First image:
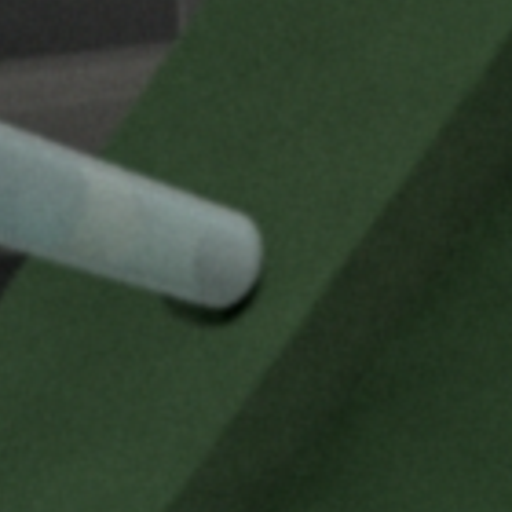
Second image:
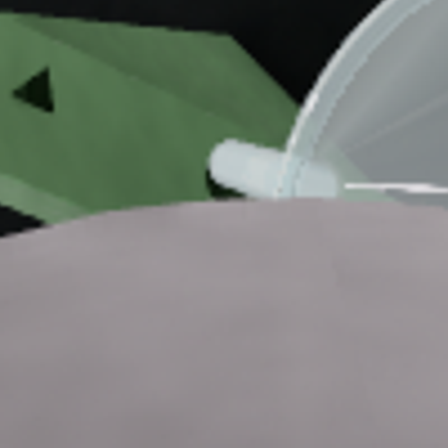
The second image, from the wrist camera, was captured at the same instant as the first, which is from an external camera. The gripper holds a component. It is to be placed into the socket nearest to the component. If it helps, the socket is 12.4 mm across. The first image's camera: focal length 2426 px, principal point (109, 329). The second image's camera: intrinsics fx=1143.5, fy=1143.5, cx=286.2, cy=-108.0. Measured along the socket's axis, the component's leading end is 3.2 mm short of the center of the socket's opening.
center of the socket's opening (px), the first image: (207, 269)
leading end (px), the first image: (222, 259)
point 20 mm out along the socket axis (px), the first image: (117, 252)
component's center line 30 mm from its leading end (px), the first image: (24, 193)
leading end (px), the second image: (229, 163)
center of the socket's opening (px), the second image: (230, 178)
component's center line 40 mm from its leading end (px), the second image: (315, 189)
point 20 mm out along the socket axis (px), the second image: (274, 166)
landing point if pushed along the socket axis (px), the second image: (223, 165)
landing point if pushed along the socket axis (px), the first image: (235, 262)
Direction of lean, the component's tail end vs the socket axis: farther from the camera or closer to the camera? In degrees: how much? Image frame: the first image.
farther, 15 degrees
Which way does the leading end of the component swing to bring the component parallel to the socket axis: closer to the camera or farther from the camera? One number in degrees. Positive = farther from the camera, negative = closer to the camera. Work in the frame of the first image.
15
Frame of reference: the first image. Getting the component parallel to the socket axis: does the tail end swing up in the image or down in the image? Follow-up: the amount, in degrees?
down, 5 degrees
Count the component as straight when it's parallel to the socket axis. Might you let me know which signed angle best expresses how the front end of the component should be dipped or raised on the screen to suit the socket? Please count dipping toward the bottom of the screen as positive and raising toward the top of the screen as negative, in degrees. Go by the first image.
-5°
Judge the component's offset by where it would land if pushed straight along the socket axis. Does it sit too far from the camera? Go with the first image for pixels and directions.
No.
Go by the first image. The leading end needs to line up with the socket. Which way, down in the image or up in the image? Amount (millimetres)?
down, 1 mm
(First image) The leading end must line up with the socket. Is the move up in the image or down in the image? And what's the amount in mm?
down, 1 mm
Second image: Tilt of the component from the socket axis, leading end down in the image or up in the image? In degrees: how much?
up, 14 degrees
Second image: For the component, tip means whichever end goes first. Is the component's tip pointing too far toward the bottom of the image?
No
